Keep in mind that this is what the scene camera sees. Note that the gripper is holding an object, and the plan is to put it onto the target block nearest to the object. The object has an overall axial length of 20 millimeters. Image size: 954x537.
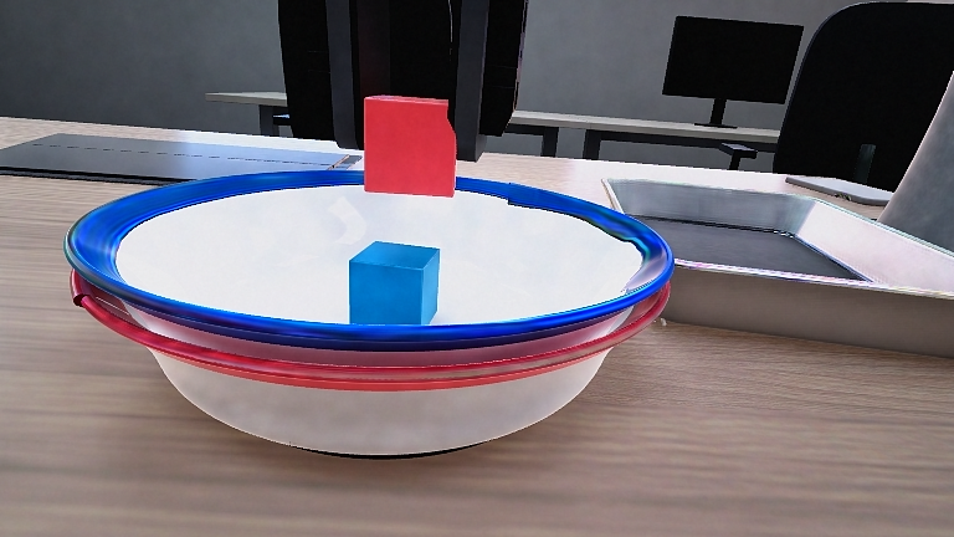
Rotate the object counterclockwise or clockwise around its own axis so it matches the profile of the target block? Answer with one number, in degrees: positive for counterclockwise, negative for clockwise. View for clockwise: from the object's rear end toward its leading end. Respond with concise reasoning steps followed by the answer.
Across its leading end, its midline runs from (371, 183) to (454, 189)
Matched to the target block, that would run from (373, 182) to (453, 190)
So it's rolled about 10° counterclockwise
Answer: -10
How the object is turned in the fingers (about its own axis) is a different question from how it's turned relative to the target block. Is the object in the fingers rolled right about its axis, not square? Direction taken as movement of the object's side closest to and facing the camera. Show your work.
Across its leading end, its midline runs from (371, 183) to (454, 189)
Square in the fingers, that would run from (373, 182) to (454, 190)
So it's rolled about 9° right
Answer: yes
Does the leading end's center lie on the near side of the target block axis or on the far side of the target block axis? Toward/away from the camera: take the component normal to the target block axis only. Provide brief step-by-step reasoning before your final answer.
Leading end at (413, 186), target block at (397, 253)
Gap along the axis ≈ 21.0 mm
Pushed straight on, it lands at (410, 267)
Its miss has a component of 13.9 px to the near side
Scale that way ≈ 1.19 px/mm
Offset = 13.9 / 1.19 = 11.7 mm
Answer: near side
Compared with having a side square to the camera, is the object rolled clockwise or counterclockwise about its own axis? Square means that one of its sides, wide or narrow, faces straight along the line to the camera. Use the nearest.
clockwise
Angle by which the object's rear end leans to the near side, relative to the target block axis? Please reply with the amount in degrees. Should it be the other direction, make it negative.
1
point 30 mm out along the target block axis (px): (399, 143)
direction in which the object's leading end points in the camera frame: [-0.07, 0.94, 0.34]
